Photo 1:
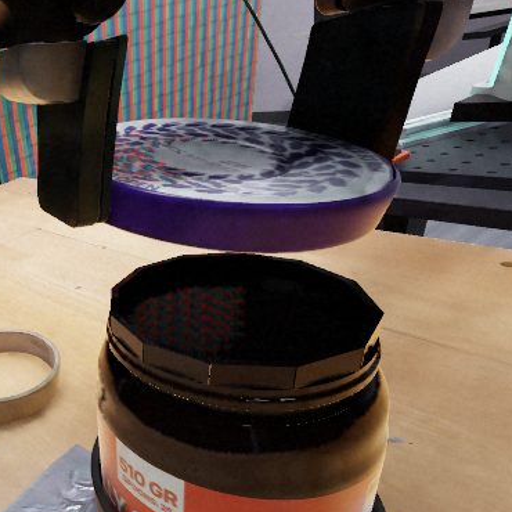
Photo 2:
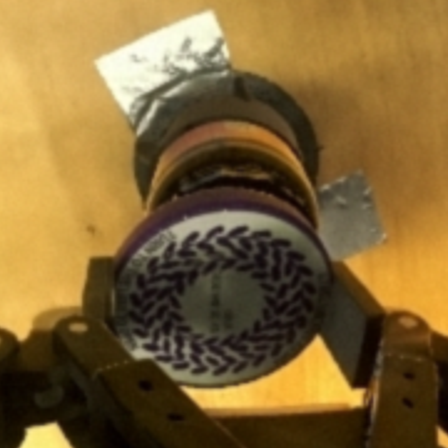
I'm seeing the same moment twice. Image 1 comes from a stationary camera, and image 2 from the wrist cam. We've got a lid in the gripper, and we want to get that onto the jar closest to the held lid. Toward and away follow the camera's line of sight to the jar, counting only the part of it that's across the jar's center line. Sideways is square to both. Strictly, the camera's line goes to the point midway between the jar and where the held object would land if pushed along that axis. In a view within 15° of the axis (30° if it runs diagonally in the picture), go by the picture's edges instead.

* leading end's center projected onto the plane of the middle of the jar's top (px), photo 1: (195, 299)
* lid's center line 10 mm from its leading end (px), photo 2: (223, 308)

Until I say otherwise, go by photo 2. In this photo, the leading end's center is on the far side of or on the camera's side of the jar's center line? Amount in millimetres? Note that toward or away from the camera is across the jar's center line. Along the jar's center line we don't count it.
4.6 mm to the camera's side

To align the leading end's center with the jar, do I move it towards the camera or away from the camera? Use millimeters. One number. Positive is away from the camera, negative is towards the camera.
4.6
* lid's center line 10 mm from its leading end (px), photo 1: (210, 150)
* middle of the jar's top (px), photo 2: (234, 257)

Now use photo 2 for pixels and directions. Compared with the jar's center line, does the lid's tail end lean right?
yes

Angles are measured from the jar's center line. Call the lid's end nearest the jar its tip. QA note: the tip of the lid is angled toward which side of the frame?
Left
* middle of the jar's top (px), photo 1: (227, 298)
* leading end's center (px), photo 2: (218, 287)
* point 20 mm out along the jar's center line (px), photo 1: (231, 230)

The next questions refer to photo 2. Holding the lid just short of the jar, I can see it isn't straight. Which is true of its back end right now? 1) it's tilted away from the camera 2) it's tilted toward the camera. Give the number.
1

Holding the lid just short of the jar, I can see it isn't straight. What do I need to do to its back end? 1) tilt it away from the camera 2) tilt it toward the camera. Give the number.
2
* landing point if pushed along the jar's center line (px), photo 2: (217, 246)
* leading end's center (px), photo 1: (198, 191)
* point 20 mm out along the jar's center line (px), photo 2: (237, 283)
